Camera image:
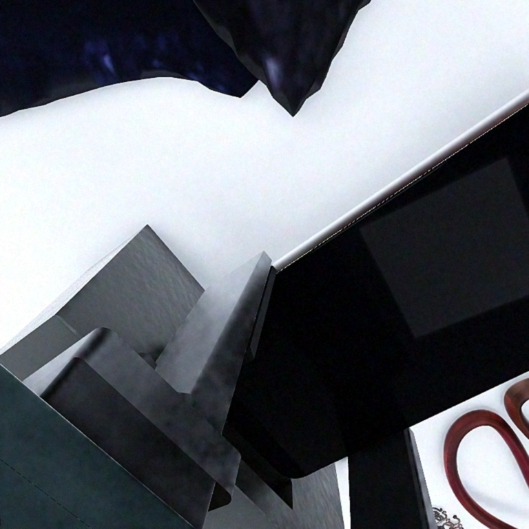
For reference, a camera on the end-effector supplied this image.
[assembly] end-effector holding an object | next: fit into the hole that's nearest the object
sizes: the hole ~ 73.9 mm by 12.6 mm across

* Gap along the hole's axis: 1.7 mm

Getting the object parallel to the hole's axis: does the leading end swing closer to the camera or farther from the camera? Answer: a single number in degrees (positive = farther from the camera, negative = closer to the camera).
-3
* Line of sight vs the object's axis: 58°
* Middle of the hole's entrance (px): [233, 435]
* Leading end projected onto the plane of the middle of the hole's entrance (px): [226, 413]
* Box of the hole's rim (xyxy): [160, 354, 292, 510]

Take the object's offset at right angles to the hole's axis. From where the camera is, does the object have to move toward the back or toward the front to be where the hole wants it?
front

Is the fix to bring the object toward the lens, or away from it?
Toward the lens, 1.5 mm.
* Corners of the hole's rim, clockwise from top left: [170, 354], [292, 480], [292, 510], [160, 377]
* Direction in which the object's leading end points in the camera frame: [-0.79, 0.54, 0.30]
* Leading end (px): [230, 411]
